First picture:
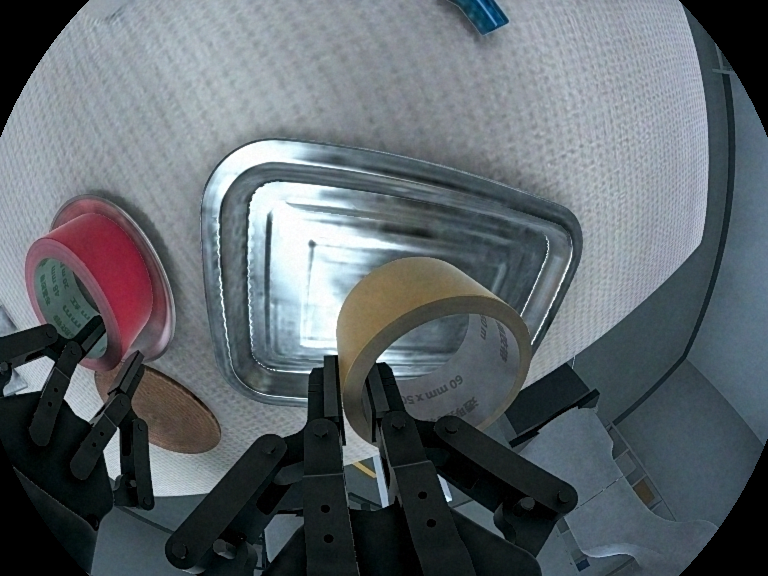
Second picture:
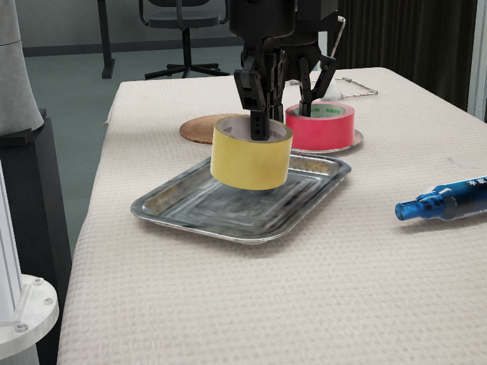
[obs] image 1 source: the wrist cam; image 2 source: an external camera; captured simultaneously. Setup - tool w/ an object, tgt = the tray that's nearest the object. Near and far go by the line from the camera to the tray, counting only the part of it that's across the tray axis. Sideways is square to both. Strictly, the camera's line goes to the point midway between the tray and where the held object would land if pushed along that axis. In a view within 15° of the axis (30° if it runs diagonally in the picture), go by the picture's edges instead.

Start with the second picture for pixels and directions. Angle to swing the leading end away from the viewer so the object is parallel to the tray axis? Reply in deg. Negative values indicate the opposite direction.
-3
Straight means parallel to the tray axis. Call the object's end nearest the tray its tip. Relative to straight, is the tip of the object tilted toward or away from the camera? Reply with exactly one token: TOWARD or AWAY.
AWAY
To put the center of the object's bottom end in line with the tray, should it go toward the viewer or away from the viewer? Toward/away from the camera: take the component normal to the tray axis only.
toward
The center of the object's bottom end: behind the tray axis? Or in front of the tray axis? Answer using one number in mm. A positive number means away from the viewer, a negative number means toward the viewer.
3.0
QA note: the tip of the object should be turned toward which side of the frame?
Right
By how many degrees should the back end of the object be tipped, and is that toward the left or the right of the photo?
7°, toward the left.
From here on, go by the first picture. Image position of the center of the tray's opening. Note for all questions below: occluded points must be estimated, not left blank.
(411, 317)
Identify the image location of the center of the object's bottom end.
(412, 330)
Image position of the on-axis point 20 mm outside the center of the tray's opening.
(420, 337)
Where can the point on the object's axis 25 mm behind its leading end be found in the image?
(425, 352)
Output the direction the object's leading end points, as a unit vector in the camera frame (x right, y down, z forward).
[-0.19, -0.35, 0.92]
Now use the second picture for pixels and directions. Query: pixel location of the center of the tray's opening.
(247, 184)
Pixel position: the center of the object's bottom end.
(248, 173)
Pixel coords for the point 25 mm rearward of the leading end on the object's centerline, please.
(250, 153)
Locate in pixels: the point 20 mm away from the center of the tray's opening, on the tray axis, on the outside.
(247, 168)
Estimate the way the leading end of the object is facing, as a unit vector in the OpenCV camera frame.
[-0.10, 0.90, 0.42]
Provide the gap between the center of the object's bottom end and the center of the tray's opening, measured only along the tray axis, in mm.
13.0
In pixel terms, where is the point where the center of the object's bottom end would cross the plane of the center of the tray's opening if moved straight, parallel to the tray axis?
(248, 183)
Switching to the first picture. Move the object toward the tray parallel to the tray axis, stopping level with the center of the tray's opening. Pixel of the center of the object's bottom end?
(407, 318)
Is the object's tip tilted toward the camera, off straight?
No.
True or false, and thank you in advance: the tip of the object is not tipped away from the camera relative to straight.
False
